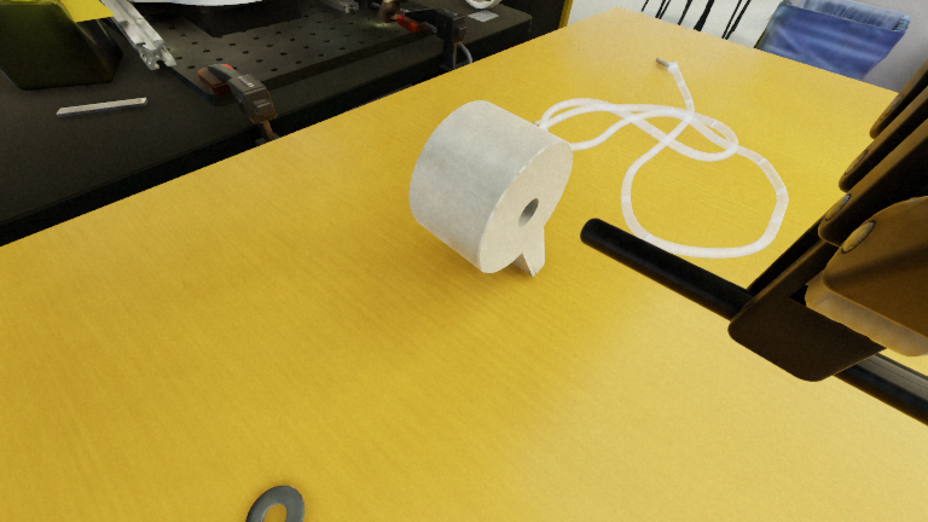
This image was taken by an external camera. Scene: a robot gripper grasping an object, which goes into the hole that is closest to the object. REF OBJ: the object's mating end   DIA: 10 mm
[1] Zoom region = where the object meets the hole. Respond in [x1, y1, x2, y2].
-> [440, 110, 660, 330]
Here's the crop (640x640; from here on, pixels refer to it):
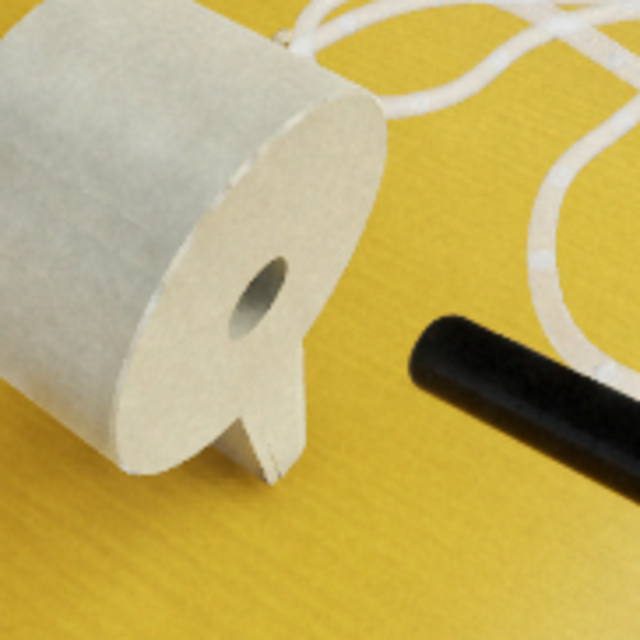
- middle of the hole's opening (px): [257, 299]
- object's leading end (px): [420, 343]
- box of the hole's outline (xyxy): [227, 257, 287, 340]
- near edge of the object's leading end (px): [412, 337]
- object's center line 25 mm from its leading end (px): [624, 446]
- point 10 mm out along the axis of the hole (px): [318, 337]
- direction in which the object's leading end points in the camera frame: [-0.72, -0.49, 0.48]
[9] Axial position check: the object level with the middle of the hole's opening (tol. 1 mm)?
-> no
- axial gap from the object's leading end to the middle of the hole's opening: 23 mm
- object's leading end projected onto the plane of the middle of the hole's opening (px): [269, 252]
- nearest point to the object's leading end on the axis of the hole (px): [400, 389]
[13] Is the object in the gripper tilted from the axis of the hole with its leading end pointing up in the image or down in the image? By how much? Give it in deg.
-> down, 4.0°
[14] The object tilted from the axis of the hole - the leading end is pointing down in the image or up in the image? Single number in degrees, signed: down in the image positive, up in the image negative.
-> 4.0
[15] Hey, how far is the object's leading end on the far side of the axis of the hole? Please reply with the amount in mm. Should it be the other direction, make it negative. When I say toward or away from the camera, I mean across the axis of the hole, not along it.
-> -6
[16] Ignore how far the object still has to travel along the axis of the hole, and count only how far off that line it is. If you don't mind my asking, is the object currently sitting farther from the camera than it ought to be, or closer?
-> closer
